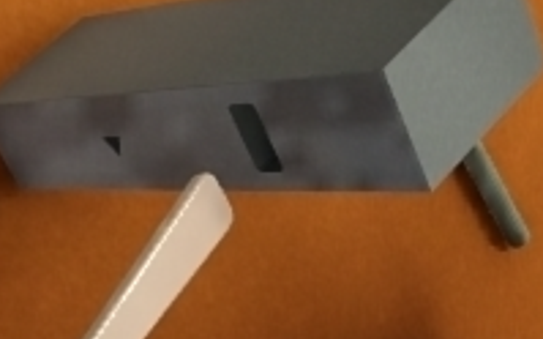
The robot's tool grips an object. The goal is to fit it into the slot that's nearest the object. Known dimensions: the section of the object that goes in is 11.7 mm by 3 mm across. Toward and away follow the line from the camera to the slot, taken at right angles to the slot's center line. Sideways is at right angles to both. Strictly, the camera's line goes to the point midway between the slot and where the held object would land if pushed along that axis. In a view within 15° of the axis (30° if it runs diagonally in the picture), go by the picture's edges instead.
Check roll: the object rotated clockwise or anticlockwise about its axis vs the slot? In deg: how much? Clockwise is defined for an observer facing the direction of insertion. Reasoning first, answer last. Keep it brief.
Across its leading end, its midline runs from [205, 169] to [231, 216]
Matched to the slot, that would run from [205, 169] to [230, 216]
So it's rolled about 1° anticlockwise
Final answer: 1 deg anticlockwise
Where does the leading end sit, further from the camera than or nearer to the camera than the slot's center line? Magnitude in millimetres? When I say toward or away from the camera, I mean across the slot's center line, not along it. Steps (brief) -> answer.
Leading end at [218, 192], slot at [255, 138]
Gap along the axis ≈ 22.1 mm
Pushed straight in, it lands at [288, 124]
Its miss has a component of 33.3 px nearer to the camera
Scale that way ≈ 3.26 px/mm
Offset = 33.3 / 3.26 = 10.2 mm
Final answer: 10.2 mm nearer
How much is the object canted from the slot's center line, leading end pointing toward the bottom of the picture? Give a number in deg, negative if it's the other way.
-7
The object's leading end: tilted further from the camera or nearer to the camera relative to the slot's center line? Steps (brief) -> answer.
Leading end at [218, 192]
30 mm back along its center line: [141, 299]
If it were straight, that would be at [113, 294]
The difference has a component of 12.8 px nearer to the camera
At about 2.74 px/mm, that's 12.8 / 2.74 = 4.7 mm
Its back end leans asin(4.7 / 30) = 9° that way, so its leading end points further from the camera
Final answer: Further
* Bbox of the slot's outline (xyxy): [226, 102, 284, 172]
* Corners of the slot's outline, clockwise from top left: [226, 104], [253, 102], [284, 172], [257, 172]
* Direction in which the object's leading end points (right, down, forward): [0.51, -0.67, 0.53]
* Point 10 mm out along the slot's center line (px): [225, 167]
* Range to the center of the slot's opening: 25.5 cm
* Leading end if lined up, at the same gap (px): [186, 204]
